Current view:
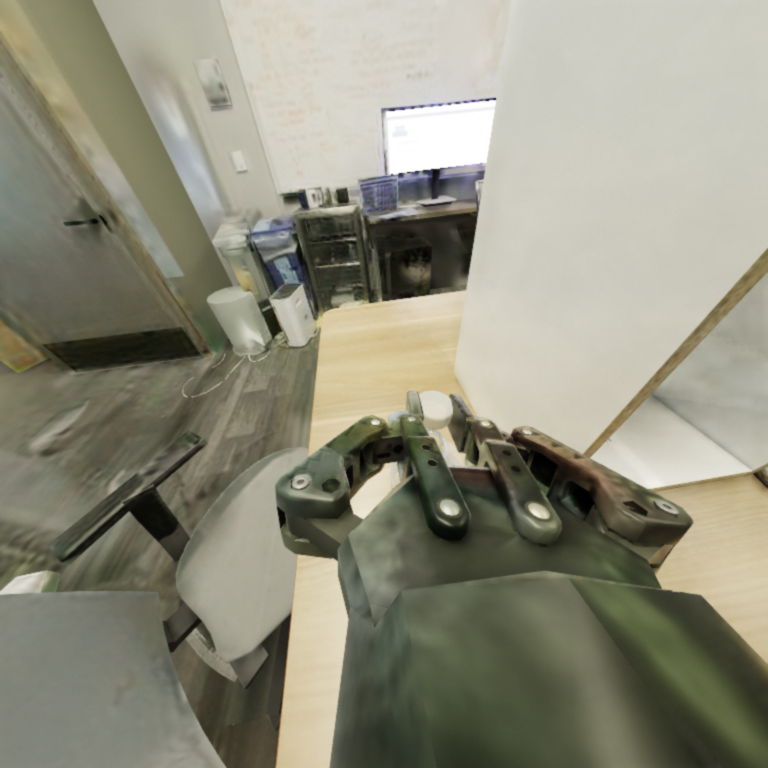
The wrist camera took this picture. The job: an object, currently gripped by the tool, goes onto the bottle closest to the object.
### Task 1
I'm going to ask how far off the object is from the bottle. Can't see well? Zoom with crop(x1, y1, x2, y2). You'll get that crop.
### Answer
crop(370, 380, 470, 480)
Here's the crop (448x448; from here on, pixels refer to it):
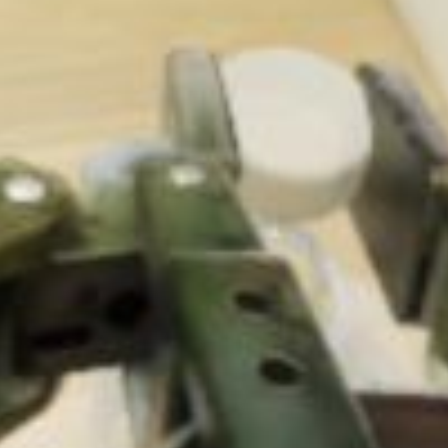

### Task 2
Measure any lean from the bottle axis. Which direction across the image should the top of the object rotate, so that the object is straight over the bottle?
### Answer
Left

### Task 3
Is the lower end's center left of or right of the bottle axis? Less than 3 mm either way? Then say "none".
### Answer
none

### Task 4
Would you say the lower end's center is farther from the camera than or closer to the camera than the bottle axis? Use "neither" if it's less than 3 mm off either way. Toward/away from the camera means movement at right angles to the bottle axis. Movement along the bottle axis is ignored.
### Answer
neither

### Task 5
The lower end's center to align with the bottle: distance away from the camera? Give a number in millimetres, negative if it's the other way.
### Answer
-0.8
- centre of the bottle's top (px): [269, 254]
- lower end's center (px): [278, 153]
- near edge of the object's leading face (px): [272, 221]
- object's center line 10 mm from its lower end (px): [290, 110]
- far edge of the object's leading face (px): [284, 93]
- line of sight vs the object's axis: 40°
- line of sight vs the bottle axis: 35°
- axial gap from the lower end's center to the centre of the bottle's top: 25.4 mm
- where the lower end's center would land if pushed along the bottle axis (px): [269, 250]
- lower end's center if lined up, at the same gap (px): [278, 157]
